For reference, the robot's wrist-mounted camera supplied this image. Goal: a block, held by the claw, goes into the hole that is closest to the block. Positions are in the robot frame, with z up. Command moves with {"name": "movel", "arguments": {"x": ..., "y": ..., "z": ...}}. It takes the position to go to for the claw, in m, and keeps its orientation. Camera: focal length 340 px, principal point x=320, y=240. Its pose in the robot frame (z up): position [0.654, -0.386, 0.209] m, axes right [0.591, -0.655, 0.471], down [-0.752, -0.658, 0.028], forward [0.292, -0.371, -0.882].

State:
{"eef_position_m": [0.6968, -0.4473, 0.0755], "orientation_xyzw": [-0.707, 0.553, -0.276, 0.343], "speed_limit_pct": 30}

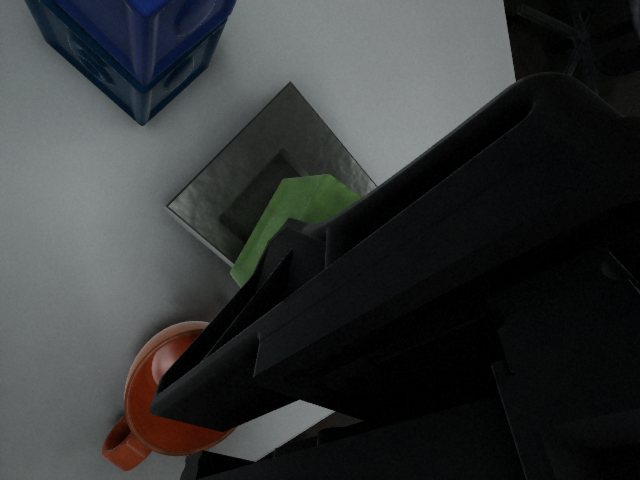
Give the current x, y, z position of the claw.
[0.6968, -0.4473, 0.0755]
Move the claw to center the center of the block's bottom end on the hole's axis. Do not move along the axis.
{"name": "movel", "arguments": {"x": 0.7105, "y": -0.4355, "z": 0.0755}}
